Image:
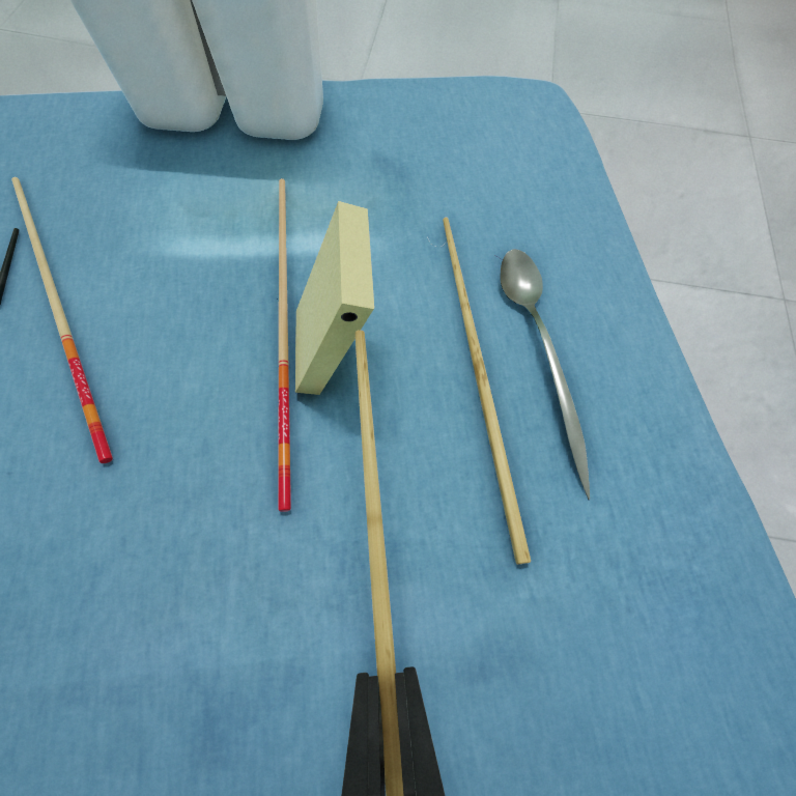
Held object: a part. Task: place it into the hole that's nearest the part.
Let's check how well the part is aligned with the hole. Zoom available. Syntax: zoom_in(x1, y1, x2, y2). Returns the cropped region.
zoom_in(300, 280, 410, 390)
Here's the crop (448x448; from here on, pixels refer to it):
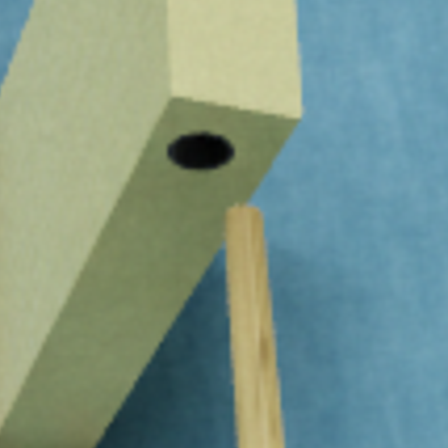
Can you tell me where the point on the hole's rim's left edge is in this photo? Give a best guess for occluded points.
(172, 152)
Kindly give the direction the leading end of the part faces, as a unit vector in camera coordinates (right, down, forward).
[-0.09, -0.97, 0.23]
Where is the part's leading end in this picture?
(242, 209)
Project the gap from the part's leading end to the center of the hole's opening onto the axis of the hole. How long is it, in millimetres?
7.1 mm
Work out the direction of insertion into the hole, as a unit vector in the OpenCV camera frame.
[-0.08, -0.91, 0.40]
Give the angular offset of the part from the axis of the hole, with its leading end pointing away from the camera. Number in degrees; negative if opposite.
-10
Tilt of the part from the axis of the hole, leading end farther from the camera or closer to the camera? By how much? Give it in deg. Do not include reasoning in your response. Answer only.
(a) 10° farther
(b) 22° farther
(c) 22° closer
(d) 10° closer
d
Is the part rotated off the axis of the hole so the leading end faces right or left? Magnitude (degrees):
left, 2°
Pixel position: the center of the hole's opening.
(201, 152)
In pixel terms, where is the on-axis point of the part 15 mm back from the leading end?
(253, 350)
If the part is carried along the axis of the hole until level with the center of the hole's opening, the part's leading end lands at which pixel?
(239, 150)
